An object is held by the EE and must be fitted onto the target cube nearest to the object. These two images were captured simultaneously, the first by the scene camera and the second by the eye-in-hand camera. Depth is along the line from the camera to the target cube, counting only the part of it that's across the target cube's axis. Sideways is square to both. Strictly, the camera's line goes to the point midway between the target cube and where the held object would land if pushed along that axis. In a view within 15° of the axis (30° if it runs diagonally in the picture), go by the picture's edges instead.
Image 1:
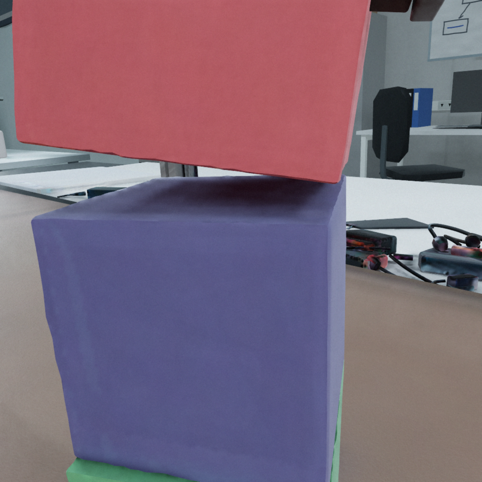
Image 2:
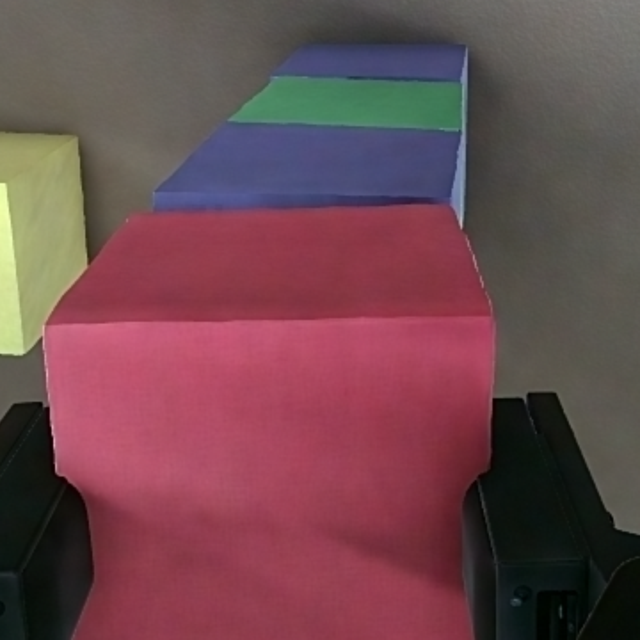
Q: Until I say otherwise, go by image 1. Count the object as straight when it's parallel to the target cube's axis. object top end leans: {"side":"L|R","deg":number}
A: {"side":"R","deg":8.7}
